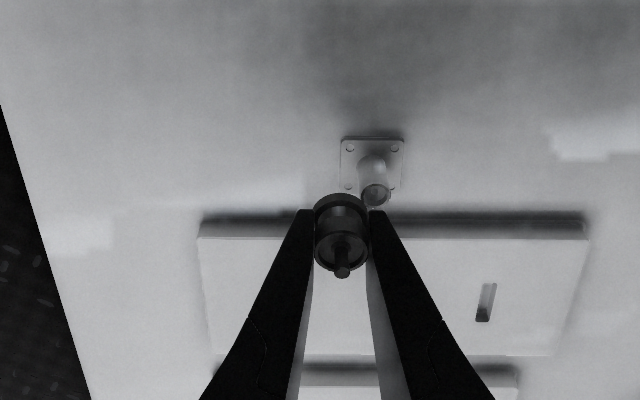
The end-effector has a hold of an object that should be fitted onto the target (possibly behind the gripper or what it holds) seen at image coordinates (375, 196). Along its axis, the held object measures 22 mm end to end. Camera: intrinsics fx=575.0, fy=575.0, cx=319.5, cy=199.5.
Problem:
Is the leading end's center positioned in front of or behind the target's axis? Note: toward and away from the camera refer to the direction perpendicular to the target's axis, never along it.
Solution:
behind

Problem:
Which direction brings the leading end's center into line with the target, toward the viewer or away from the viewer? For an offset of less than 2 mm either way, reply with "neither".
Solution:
toward

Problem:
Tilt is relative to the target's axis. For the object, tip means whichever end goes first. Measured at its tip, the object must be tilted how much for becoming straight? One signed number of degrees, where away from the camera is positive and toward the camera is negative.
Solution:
+4°

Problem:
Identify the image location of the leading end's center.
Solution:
[339, 214]

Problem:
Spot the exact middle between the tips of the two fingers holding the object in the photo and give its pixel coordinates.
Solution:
[335, 220]

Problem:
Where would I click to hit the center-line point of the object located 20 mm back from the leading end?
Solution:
[341, 267]

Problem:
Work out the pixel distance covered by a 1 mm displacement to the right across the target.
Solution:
3.8

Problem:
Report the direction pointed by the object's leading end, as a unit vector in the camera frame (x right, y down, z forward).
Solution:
[0.00, -0.60, 0.80]

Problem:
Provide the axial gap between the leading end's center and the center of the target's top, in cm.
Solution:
0.26 cm

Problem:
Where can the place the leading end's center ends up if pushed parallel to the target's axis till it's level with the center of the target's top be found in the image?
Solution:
[339, 209]

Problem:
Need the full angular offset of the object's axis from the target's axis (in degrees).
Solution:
4°
